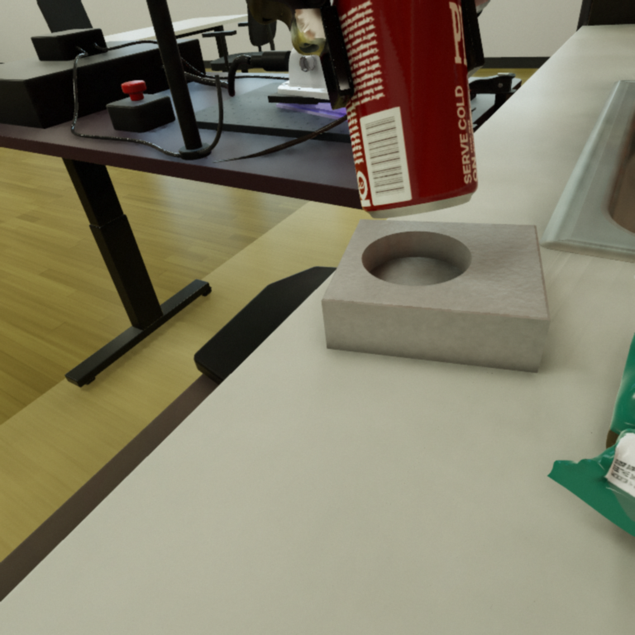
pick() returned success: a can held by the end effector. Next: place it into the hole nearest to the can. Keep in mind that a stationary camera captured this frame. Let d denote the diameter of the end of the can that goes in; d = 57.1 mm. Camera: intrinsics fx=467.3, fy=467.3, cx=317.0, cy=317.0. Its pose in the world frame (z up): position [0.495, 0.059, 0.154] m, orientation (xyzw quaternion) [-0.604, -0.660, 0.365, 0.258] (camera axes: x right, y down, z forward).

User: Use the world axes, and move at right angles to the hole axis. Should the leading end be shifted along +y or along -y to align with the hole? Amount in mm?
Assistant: -y, 1.3 mm
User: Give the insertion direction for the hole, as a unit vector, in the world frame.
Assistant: [0.00, 0.00, -1.00]
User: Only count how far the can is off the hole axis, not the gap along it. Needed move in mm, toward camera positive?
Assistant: -3.8 mm
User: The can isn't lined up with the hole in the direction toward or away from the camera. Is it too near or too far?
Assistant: Too near
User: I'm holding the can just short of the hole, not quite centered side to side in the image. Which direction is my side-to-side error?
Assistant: Rightward.
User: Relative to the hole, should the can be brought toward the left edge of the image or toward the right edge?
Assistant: It should be brought toward the left edge.
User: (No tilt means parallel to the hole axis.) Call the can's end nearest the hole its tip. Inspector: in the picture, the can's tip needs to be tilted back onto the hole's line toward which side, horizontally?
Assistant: Left
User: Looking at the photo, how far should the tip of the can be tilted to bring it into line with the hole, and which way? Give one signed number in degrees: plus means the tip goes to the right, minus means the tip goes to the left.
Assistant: -9°
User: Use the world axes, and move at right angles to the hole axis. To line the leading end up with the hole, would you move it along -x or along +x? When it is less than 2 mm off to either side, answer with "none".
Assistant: -x
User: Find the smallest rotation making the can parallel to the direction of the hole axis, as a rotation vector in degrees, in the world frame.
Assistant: [-8, 21, 0]
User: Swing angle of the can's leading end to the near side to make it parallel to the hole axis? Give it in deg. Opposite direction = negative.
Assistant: -20
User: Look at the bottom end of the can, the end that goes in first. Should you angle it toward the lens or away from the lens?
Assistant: away
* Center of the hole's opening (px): (415, 256)
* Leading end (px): (419, 209)
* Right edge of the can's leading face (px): (471, 200)
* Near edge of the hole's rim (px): (414, 285)
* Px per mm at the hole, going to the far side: 0.9
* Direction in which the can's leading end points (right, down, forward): [0.18, 0.95, 0.26]
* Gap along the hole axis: 29.0 mm
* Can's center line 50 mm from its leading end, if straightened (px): (423, 103)
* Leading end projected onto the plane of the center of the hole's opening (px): (418, 259)
